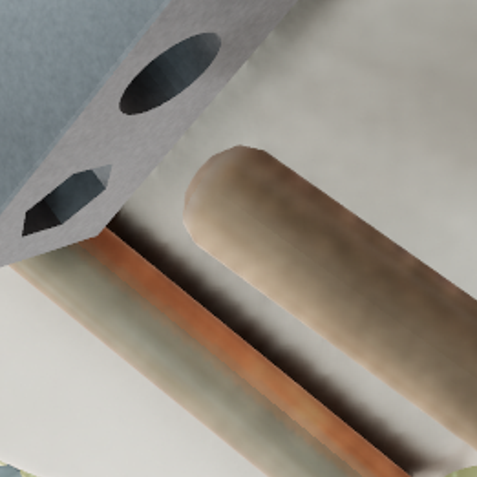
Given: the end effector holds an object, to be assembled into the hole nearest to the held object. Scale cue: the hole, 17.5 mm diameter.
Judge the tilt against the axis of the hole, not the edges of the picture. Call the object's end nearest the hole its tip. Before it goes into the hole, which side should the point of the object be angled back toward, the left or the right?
It should be angled back toward the right.
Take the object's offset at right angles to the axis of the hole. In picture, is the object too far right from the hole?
No
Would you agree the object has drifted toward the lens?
Yes
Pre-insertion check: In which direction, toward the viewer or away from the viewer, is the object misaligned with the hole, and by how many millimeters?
Toward the viewer, 2 mm
